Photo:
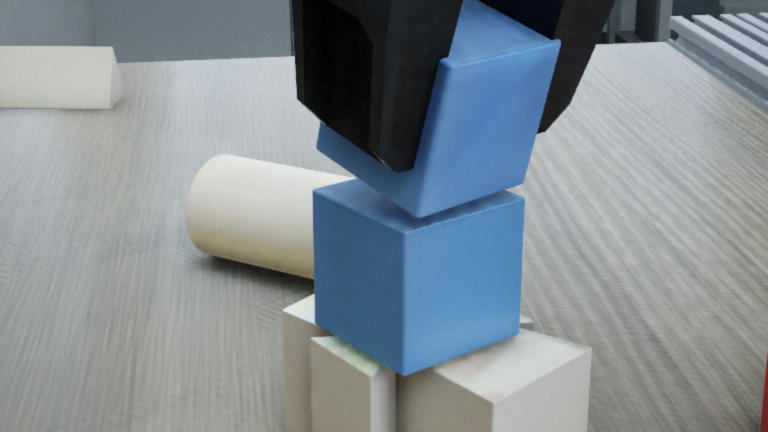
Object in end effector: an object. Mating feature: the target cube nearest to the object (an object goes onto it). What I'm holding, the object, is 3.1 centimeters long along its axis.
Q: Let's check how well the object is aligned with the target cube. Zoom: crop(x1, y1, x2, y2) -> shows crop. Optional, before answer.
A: crop(230, 0, 630, 400)
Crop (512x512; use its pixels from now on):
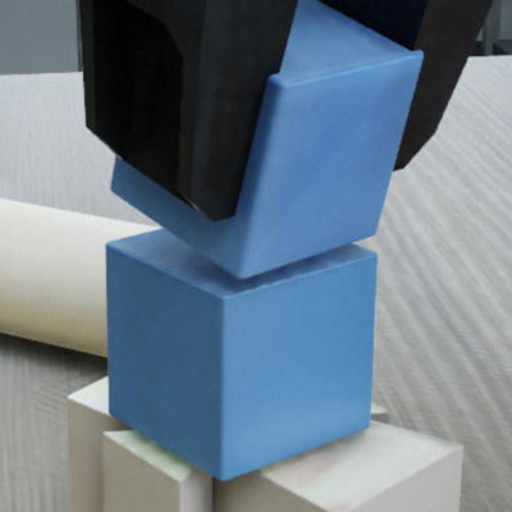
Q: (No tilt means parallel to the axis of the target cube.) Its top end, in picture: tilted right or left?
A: right
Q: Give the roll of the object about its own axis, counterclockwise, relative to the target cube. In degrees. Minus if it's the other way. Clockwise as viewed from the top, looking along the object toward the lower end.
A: 6.1
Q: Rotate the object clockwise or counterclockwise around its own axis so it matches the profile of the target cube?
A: clockwise
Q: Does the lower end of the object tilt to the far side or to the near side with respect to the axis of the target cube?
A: far side
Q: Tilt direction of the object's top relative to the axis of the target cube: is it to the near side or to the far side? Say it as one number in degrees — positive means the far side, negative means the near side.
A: -9.6
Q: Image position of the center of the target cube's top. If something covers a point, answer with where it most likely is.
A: (240, 245)
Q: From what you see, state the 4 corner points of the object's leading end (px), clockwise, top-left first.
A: (106, 190), (246, 153), (378, 236), (239, 282)
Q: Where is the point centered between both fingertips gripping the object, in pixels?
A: (260, 162)
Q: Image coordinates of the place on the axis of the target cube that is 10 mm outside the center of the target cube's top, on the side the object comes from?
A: (240, 183)
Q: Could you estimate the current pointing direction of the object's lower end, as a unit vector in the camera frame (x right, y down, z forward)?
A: [-0.18, 0.85, 0.50]
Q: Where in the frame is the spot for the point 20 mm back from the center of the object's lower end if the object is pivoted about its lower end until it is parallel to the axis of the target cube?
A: (243, 85)
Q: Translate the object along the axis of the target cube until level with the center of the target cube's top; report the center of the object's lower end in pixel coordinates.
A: (243, 245)
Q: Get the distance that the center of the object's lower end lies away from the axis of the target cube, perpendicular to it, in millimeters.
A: 0.5 mm
